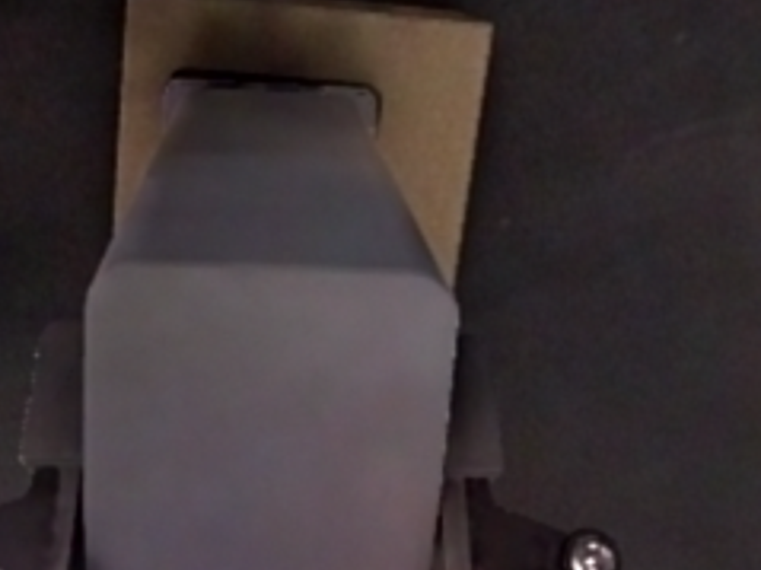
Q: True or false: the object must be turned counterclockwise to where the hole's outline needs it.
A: False
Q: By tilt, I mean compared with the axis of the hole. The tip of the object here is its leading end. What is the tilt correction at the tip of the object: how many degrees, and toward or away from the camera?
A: 2.1° toward the camera
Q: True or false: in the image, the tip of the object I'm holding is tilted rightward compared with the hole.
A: True
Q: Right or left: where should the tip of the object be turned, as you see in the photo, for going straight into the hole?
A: left
